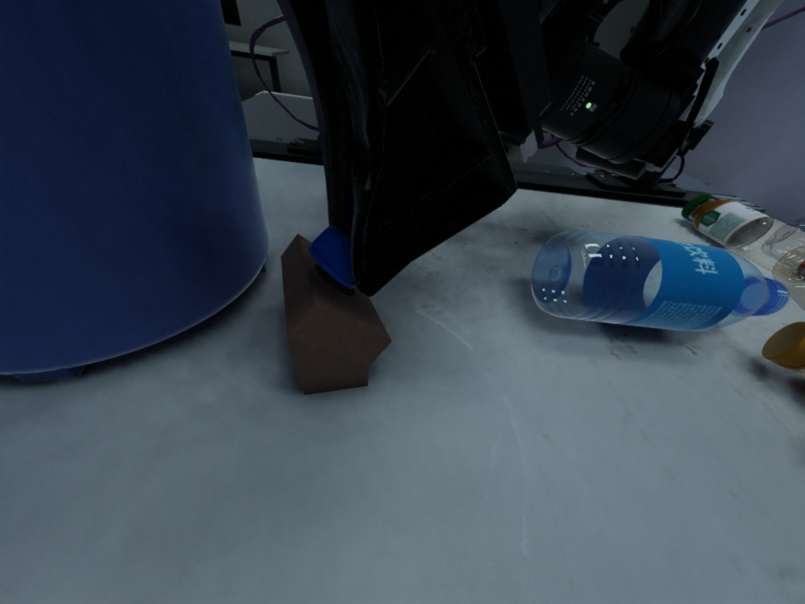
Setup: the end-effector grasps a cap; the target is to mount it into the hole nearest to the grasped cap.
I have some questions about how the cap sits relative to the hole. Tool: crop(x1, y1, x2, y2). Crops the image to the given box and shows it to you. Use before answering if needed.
crop(180, 210, 360, 390)
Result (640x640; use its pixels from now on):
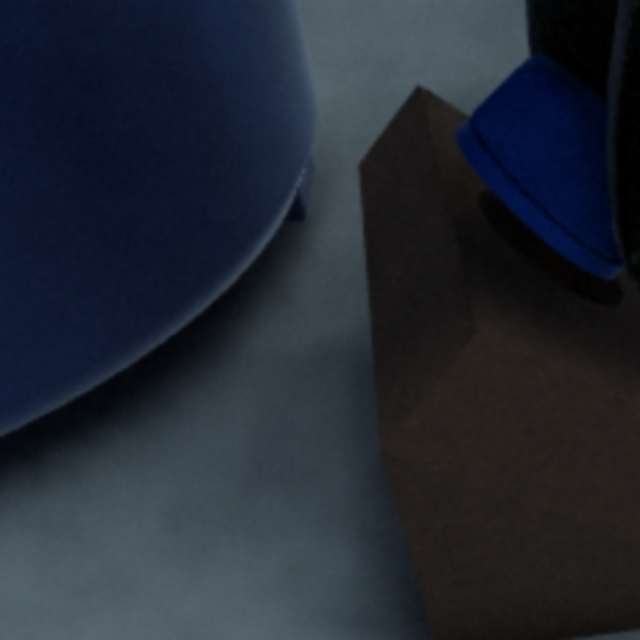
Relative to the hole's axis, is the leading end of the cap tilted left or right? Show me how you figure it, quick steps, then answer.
Leading end at (539, 204)
10 mm back along its center line: (588, 154)
If it were straight, that would be at (582, 150)
The difference has a component of 7.3 px right
At about 7.44 px/mm, that's 7.3 / 7.44 = 1.0 mm
Its rear end leans asin(1.0 / 10) = 6° that way, so its leading end points left
=> left
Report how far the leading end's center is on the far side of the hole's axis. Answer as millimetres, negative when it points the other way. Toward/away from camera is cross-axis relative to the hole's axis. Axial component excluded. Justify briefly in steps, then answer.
Leading end at (539, 204), hole at (553, 247)
Gap along the axis ≈ 12.3 mm
Pushed straight in, it lands at (488, 268)
Its miss has a component of 56.5 px closer to the camera
Scale that way ≈ 2.03 px/mm
Offset = 56.5 / 2.03 = 27.8 mm
=> -27.8
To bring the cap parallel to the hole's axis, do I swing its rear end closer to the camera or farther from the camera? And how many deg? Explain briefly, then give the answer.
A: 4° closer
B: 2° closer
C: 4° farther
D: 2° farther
If it were straight, the cap would be seen about 74° from end-on
It's seen about 78° from end-on
Its rear end leans 78 - 74 = 4° farther from the camera, so its leading end points closer to the camera
=> A
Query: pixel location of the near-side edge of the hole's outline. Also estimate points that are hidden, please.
(537, 269)
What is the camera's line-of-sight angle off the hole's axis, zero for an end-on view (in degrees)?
73
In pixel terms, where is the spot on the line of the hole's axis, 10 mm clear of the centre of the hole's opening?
(589, 203)
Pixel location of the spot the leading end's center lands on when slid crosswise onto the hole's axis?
(597, 193)
